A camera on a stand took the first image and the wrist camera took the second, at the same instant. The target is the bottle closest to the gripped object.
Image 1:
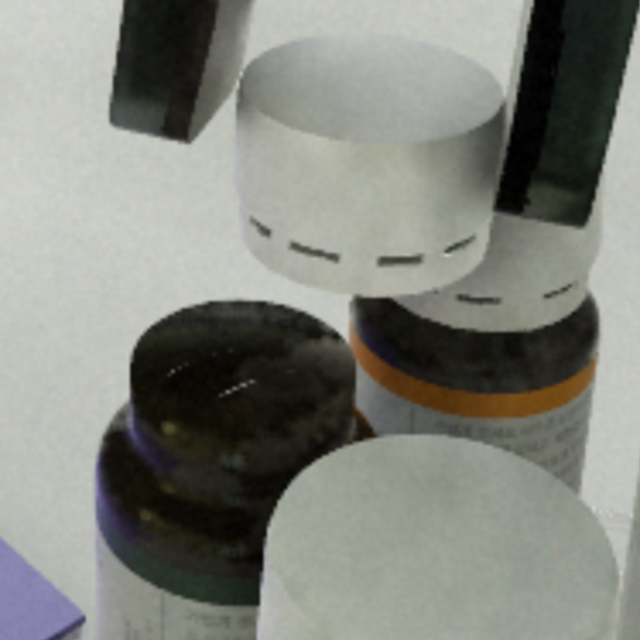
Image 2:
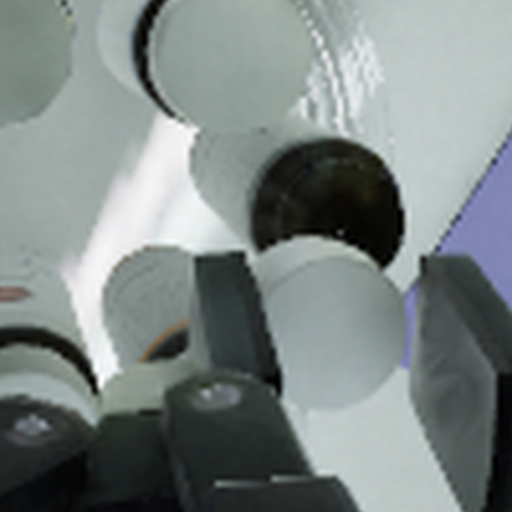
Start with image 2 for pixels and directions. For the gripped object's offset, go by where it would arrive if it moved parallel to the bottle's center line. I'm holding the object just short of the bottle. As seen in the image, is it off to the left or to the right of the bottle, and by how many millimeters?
To the left, 8 mm
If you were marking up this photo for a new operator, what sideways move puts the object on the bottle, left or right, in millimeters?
Right, 8 mm
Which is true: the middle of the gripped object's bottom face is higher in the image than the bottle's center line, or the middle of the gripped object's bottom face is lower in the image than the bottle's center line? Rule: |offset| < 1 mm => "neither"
Lower
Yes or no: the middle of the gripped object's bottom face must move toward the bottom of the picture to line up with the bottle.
No
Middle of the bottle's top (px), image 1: (243, 362)
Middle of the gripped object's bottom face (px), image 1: (362, 229)
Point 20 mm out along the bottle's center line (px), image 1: (249, 140)
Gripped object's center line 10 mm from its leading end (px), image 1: (368, 121)
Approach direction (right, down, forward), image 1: [-0.02, 0.93, 0.37]
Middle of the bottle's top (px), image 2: (345, 228)
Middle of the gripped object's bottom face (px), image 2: (305, 309)
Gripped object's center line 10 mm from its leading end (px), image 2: (324, 328)
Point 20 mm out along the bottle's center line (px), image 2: (388, 258)
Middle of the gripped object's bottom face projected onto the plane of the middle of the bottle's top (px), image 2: (291, 295)
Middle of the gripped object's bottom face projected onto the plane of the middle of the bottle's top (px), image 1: (357, 311)
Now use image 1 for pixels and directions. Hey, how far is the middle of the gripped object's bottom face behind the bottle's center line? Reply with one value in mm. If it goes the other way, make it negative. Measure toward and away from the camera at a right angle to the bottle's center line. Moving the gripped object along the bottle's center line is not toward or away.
8
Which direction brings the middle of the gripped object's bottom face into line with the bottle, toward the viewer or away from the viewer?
Toward
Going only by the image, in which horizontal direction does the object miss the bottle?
Rightward
